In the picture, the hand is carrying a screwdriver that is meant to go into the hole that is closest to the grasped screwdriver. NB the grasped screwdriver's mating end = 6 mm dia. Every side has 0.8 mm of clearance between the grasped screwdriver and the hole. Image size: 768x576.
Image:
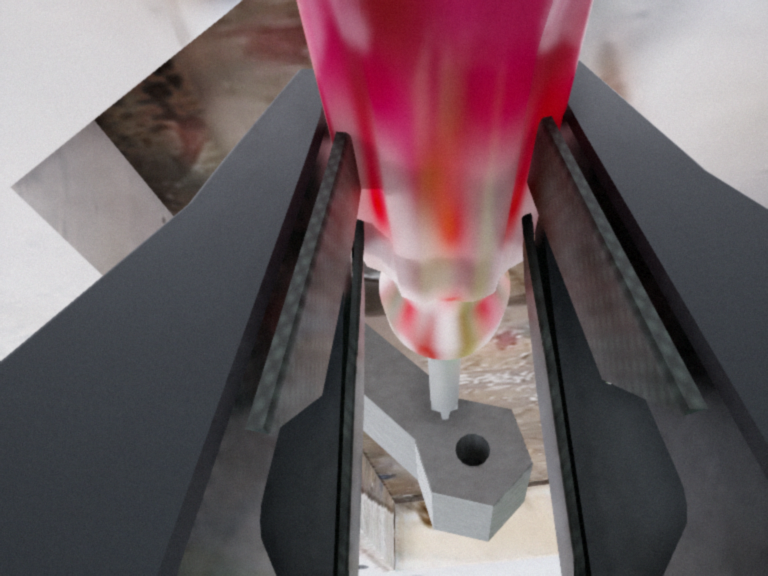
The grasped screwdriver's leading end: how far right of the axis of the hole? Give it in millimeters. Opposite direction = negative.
-6
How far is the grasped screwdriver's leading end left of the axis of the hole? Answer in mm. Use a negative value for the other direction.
6
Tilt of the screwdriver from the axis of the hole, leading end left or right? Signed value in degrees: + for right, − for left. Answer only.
-0.6
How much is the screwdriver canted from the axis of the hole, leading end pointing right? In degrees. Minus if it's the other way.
-0.6
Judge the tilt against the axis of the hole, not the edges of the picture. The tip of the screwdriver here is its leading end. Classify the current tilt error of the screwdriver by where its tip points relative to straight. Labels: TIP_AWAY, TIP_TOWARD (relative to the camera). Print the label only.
TIP_AWAY
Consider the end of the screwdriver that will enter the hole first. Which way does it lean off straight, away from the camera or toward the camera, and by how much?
Away from the camera, 10.5°
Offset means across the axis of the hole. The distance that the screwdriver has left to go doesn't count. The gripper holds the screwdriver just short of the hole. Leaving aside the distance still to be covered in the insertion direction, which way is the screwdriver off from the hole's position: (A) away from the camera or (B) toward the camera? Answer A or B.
A
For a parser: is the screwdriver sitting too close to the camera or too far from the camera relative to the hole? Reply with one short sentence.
It is too far from the camera.
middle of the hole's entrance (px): (472, 449)
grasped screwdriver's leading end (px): (444, 410)
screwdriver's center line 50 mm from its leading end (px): (444, 347)
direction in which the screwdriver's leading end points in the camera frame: [0.06, 0.34, 0.94]
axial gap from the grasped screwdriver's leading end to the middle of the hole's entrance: 2 mm
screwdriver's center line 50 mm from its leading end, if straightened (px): (443, 299)
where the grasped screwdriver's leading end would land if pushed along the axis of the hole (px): (444, 412)
